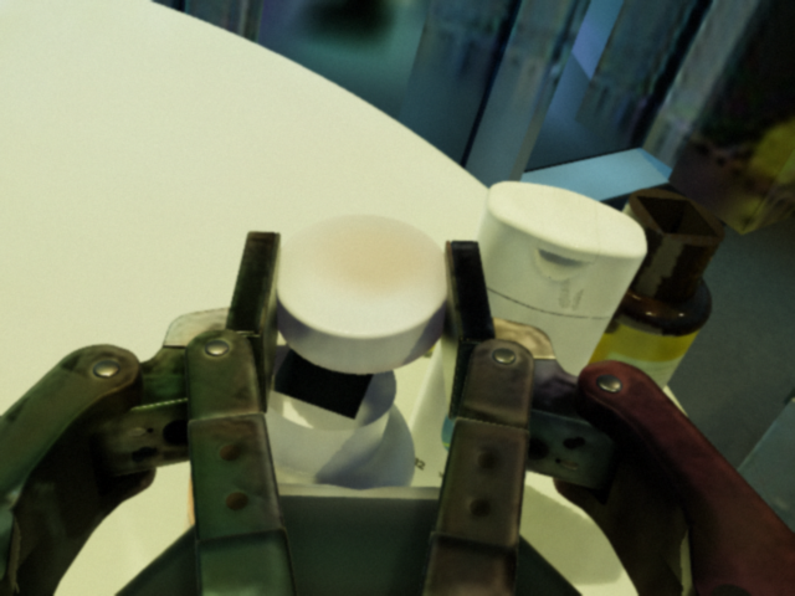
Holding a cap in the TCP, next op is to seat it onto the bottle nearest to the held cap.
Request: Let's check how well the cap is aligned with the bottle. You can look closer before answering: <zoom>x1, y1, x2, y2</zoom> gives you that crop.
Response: <zoom>190, 200, 490, 500</zoom>
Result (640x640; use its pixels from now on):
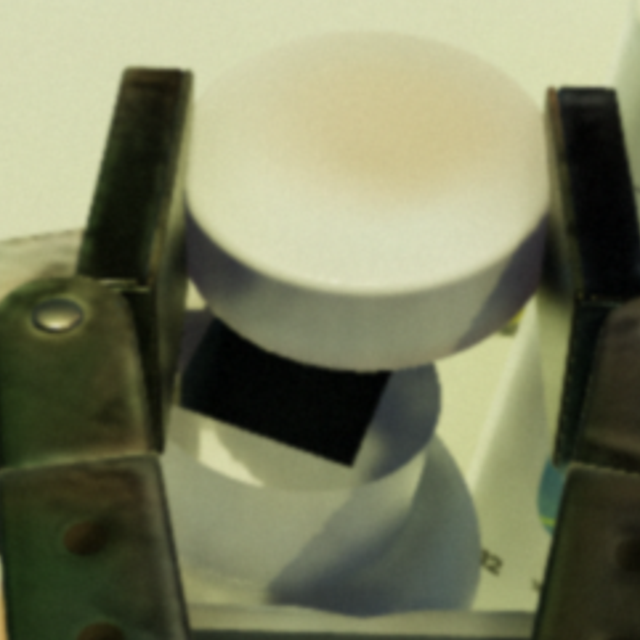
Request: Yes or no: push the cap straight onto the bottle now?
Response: No. Tilt the cap's tail end 10° right and 8° farther from the camera, pivoting on its leading end. Move the cap 4 mm left and 7 mm closer to the camera. Then push it straight on.
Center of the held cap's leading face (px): (366,231)
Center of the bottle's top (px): (289,372)
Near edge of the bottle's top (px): (257,486)
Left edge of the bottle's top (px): (134,333)
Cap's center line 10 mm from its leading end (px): (368,164)
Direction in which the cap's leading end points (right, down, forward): [-0.04, 0.70, 0.71]
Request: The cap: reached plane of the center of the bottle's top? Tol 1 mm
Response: No
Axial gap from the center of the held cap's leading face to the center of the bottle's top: 17 mm
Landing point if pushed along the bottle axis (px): (336,342)
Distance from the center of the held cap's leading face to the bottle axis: 8 mm
